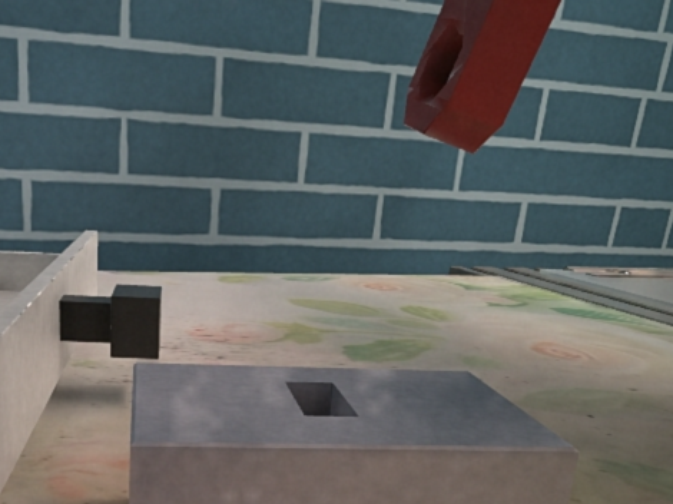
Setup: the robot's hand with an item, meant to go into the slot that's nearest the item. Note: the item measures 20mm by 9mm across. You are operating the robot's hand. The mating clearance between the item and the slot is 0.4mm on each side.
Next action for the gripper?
Tilt the item's top 17° to the left and 4° away from the viewer, pivoting on its bottom. Move the item 15 mm to the left and 10 mm away from the viewer. Then push it straight in.

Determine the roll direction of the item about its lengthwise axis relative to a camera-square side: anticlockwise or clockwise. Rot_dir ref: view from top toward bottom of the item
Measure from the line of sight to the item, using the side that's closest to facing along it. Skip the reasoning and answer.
anticlockwise

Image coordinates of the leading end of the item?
(437, 139)

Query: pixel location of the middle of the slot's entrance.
(319, 398)

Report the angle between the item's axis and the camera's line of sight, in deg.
88°

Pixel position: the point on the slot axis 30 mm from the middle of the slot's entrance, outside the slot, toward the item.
(335, 235)

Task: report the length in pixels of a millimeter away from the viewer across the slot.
1.6

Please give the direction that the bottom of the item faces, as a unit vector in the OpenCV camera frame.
[-0.34, 0.85, 0.41]

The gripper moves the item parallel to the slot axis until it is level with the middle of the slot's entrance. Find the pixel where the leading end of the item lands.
(400, 423)
